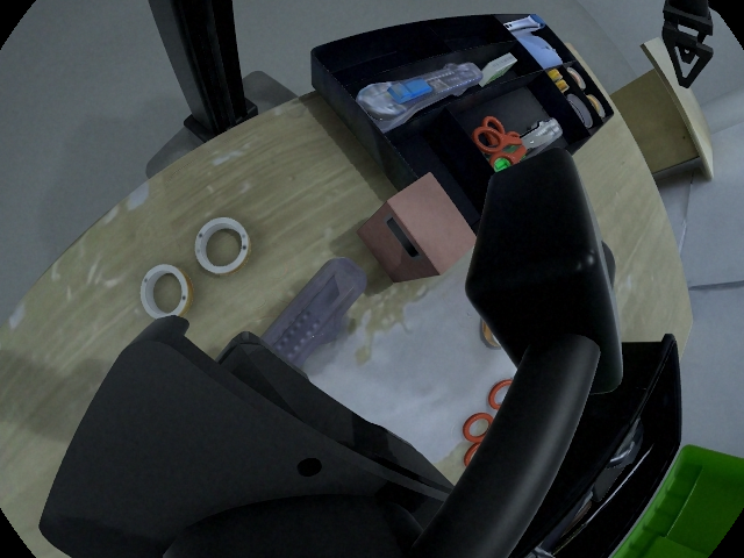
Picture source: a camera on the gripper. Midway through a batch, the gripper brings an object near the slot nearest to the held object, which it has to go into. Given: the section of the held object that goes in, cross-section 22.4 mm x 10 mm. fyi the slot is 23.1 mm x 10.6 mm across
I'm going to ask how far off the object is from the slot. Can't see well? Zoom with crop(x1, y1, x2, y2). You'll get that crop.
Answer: crop(160, 140, 440, 420)
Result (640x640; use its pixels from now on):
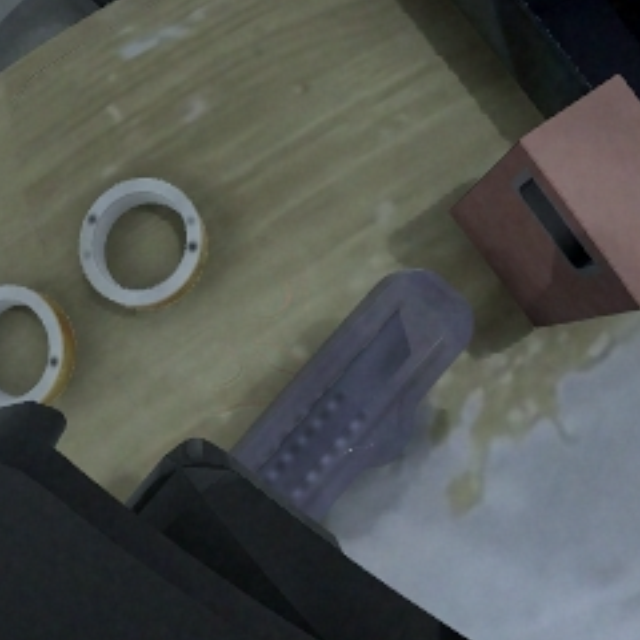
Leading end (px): (446, 287)
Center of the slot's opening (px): (554, 225)
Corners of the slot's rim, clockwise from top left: (516, 189), (531, 177), (595, 264), (576, 270)
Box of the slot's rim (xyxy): [516, 177, 595, 270]
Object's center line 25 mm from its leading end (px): (371, 373)
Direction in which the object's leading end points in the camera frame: [0.62, -0.74, 0.25]
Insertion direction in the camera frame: [0.76, -0.60, 0.25]
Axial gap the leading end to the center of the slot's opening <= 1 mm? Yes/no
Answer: No
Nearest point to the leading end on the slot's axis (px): (463, 296)
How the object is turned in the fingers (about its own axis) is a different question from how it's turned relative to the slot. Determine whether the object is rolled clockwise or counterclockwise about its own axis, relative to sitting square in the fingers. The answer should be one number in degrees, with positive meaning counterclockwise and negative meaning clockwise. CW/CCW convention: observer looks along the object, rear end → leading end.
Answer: -1
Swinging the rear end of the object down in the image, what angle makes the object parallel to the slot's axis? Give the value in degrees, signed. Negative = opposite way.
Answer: -11
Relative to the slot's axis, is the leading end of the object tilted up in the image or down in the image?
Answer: Up
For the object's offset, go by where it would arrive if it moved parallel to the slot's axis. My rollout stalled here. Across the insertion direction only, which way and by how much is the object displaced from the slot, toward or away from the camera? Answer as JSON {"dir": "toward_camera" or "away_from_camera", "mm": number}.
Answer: {"dir": "away_from_camera", "mm": 7.1}
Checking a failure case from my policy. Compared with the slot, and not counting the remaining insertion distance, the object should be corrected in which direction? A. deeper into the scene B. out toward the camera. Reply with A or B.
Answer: B
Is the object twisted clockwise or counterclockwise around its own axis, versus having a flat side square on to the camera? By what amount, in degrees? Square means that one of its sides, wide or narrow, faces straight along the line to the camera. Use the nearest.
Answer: Clockwise, 20°
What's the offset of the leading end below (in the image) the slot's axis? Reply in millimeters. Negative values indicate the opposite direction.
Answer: -3.7
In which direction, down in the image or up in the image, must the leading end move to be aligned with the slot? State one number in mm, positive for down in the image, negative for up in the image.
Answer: +3.7
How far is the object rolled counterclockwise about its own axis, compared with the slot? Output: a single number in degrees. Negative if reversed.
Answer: -15
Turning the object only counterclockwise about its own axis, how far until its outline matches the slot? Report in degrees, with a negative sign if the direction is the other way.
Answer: +15
